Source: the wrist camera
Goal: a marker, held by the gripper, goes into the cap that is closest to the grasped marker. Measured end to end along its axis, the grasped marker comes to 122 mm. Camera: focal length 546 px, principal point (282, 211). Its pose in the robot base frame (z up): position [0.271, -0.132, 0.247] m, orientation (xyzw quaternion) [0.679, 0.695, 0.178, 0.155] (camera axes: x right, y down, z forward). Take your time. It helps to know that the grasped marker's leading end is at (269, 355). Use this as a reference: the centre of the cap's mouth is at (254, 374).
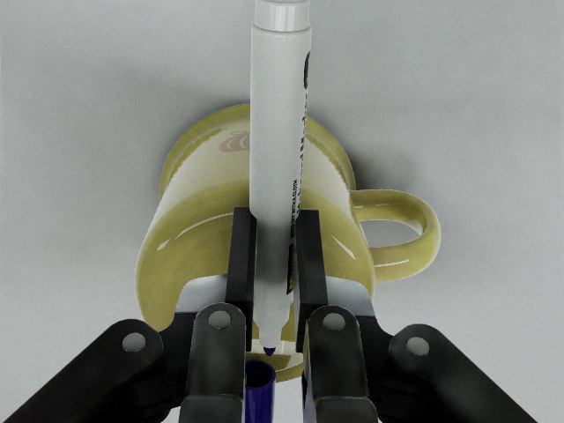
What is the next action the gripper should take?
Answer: Swing the marker's rear end 7° away from the viewer, pivoting on its leading end. Move the marker 5 mm to the left and 3 mm away from the viewer. Then slide it straight in.

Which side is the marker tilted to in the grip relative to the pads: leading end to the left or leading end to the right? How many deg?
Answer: 0°

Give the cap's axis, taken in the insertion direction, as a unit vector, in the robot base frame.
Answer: [1.00, 0.00, 0.01]

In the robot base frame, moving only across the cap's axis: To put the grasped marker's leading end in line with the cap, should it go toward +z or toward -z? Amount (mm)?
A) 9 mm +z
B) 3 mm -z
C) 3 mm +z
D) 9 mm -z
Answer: B

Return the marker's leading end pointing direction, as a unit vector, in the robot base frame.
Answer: [0.99, -0.01, -0.11]

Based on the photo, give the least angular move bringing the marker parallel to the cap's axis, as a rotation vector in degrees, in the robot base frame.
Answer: [0, -7, 0]
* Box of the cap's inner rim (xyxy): [236, 362, 272, 387]
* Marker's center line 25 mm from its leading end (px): (271, 303)
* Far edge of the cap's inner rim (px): (254, 361)
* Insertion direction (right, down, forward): [-0.03, 0.89, 0.45]
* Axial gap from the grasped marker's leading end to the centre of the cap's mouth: 12 mm
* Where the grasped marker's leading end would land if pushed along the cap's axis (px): (268, 379)
